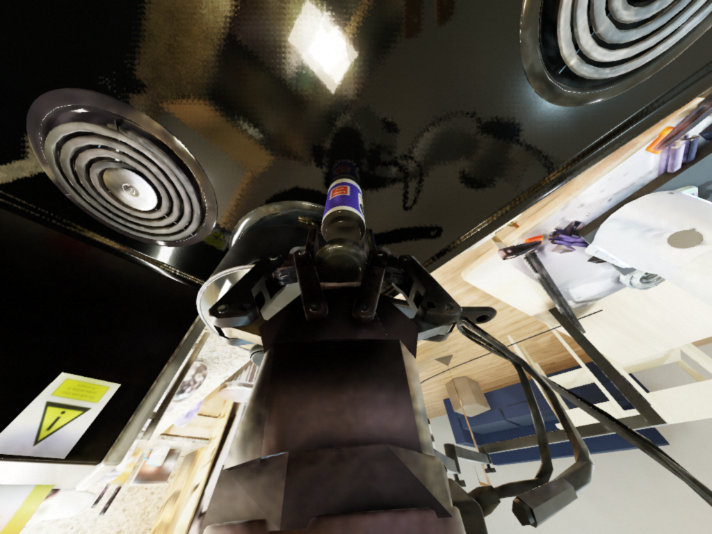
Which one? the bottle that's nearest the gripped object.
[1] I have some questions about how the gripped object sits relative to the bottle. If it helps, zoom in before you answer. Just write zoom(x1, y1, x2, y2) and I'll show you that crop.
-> zoom(280, 200, 380, 300)
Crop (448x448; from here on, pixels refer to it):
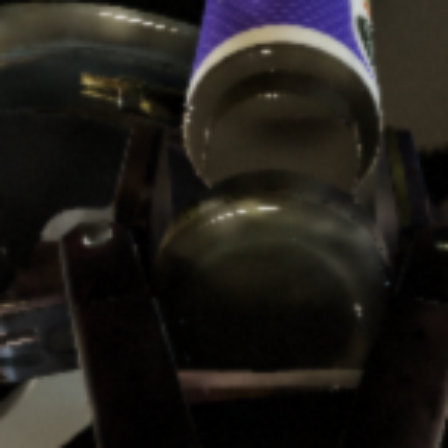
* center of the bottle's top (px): [281, 163]
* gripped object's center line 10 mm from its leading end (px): [272, 305]
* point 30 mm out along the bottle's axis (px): [278, 249]
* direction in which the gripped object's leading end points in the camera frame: [-0.04, -0.40, 0.92]
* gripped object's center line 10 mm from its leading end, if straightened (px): [272, 319]
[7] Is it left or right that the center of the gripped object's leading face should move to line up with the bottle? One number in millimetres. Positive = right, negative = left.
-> 0.6
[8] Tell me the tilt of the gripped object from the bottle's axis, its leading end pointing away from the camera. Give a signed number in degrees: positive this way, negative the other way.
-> 17
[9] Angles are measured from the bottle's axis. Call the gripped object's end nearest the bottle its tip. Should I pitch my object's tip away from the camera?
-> No.
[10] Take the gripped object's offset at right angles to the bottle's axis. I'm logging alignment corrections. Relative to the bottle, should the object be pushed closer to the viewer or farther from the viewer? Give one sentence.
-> It should be pushed closer to the viewer.
